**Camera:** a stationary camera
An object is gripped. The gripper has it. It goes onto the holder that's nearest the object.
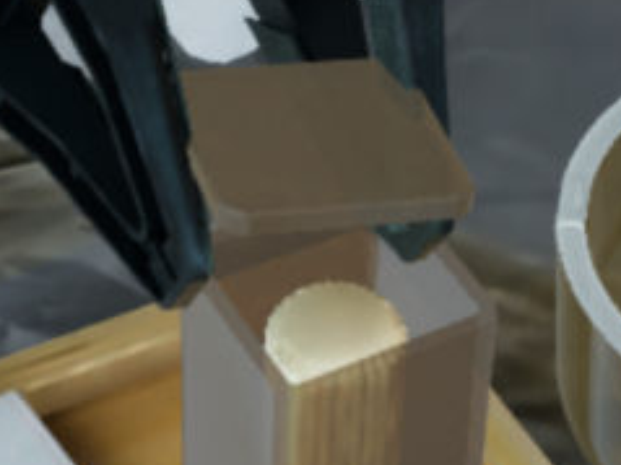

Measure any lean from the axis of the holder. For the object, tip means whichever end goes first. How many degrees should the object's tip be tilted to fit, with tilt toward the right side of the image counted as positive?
5°

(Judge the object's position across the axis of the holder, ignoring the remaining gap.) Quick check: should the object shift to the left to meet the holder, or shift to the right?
It should shift to the right.

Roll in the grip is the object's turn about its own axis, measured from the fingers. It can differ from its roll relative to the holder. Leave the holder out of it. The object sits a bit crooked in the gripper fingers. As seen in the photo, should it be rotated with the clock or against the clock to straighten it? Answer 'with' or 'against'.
against

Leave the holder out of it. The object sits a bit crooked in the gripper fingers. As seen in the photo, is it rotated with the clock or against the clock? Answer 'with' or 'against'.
with

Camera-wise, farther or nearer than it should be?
Nearer

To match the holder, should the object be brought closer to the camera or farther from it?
Farther

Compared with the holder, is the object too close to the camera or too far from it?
Too close

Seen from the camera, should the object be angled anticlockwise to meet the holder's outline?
Yes

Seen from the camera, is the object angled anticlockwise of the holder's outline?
No

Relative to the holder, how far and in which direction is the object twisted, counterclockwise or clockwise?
It's twisted 13° clockwise.

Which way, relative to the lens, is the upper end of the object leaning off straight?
Away from the lens
